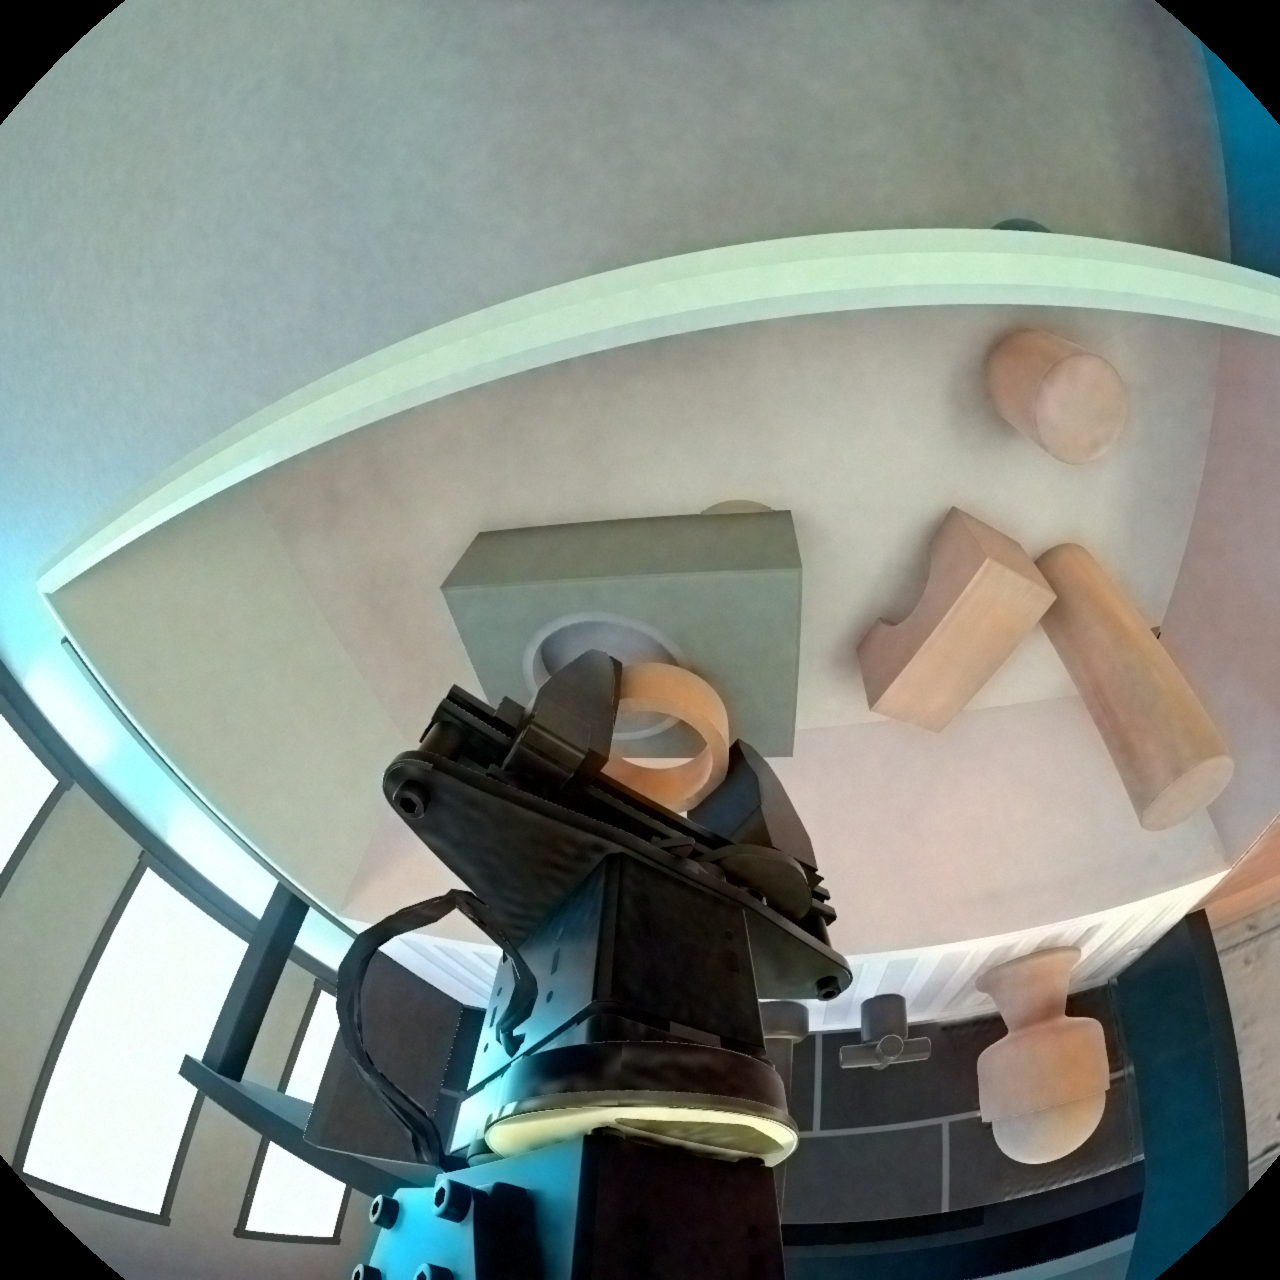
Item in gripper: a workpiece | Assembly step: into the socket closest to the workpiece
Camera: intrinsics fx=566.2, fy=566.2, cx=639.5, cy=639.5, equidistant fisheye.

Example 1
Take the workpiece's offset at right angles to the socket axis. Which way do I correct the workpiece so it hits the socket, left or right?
left

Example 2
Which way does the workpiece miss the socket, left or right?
right

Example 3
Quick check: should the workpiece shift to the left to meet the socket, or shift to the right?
It should shift to the left.

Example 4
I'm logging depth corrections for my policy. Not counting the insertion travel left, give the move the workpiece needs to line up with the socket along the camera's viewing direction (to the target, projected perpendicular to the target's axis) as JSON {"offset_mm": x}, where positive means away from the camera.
{"offset_mm": -1}

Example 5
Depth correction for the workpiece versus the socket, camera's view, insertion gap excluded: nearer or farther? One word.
nearer

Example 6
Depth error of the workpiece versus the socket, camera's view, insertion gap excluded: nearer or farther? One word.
farther

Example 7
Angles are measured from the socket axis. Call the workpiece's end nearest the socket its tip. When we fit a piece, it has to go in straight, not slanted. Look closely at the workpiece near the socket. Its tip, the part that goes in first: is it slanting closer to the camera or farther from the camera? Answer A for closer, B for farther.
B

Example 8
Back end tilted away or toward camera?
toward

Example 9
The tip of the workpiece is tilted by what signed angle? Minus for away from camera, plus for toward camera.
-11°
